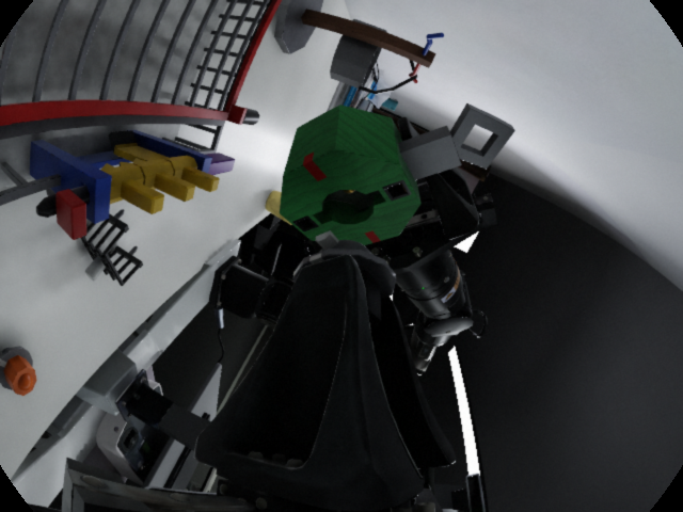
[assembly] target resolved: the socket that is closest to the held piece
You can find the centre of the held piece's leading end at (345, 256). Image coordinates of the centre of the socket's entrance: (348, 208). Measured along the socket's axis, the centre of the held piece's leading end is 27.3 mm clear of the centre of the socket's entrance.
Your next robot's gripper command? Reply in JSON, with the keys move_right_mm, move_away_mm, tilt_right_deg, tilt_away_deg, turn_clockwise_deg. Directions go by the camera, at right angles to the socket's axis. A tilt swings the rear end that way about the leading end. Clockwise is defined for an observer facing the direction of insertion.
{"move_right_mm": 0.2, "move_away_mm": -0.3, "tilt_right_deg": 0, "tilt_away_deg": 8, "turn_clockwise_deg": 0}
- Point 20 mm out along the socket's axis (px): (346, 241)
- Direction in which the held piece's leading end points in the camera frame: [0.04, -0.77, 0.63]
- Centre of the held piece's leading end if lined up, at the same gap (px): (346, 255)
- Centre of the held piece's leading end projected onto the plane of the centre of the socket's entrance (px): (347, 208)
